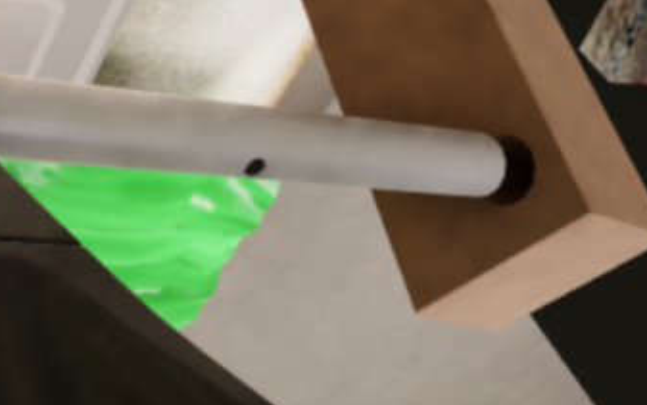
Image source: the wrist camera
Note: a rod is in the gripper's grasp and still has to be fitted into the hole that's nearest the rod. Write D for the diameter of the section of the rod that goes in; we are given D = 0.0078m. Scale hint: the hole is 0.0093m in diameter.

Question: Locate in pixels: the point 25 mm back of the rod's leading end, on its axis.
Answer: (341, 150)
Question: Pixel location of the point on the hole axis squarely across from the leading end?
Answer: (470, 160)
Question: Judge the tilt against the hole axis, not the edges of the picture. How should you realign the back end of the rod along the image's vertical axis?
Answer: Tilt it up
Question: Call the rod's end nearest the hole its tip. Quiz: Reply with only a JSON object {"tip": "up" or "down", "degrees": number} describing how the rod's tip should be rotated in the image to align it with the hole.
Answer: {"tip": "down", "degrees": 7}
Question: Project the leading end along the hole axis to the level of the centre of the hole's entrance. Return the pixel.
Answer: (515, 175)
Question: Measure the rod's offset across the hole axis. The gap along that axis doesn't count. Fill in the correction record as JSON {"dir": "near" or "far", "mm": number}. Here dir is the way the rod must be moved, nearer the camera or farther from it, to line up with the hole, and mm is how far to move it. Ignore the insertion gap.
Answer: {"dir": "far", "mm": 2.0}
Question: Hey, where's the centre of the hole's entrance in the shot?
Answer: (502, 170)
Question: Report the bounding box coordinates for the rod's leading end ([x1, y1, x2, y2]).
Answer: [457, 133, 510, 196]
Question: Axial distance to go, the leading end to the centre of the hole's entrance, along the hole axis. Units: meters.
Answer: 0.0065 m
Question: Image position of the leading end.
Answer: (483, 165)
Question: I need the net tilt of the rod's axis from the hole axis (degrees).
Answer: 7
